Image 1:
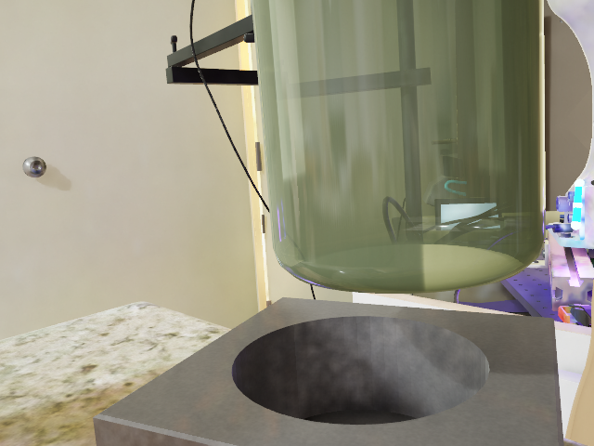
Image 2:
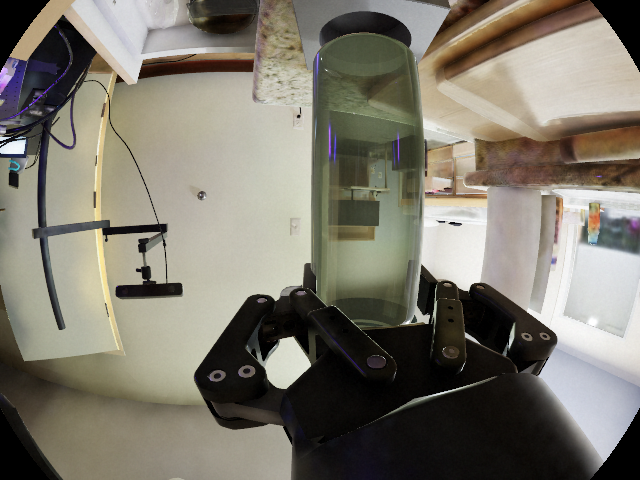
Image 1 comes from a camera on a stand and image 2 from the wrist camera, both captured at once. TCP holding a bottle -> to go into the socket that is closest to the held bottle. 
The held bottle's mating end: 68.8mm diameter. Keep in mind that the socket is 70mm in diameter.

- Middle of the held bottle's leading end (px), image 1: (403, 264)
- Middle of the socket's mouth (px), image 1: (356, 357)
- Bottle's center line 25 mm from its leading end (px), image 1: (398, 171)
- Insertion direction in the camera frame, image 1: [0.06, 0.99, 0.14]
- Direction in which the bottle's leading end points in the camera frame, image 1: [0.08, 0.99, 0.14]
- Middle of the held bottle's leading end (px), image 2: (364, 57)
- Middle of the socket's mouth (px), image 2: (365, 40)
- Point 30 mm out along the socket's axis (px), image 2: (367, 71)
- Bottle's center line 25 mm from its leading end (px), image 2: (366, 88)
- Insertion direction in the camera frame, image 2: [0.02, -0.99, -0.13]
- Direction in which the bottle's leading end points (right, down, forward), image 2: [0.01, -0.99, -0.15]
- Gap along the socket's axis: 26.6 mm
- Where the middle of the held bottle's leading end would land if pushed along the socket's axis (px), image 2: (362, 30)
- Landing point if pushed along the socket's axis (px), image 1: (406, 359)
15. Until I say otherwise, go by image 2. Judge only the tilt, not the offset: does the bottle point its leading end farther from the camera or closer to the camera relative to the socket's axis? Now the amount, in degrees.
1° closer
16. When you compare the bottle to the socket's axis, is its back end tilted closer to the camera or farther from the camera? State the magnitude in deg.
1° farther
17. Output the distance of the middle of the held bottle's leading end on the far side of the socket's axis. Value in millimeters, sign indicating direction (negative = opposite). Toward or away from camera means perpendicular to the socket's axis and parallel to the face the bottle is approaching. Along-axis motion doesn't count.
-13.6
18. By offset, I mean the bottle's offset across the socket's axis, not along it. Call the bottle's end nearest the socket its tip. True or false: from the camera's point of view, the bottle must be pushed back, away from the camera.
True
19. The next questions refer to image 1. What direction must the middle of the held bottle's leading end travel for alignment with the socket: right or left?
Left
